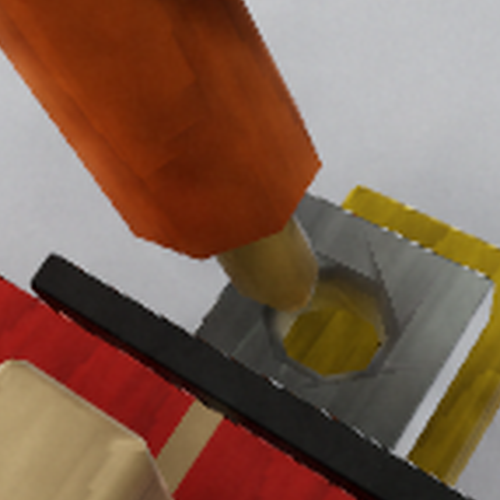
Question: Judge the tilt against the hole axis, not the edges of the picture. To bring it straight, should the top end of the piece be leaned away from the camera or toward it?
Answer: Lean it 9 degrees toward the camera.
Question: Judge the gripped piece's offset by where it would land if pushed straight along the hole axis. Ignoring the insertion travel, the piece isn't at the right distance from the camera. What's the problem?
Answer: It's too far from the camera.
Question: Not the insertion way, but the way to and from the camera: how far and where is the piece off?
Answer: 1.7 mm too far from the camera
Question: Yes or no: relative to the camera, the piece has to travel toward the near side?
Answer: Yes
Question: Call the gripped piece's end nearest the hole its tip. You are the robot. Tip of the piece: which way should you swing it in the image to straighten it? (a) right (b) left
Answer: b
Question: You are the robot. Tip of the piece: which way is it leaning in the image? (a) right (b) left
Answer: a
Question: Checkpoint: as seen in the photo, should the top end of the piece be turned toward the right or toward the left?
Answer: right
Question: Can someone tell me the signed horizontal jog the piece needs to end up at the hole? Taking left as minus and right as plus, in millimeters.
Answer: +2.5 mm
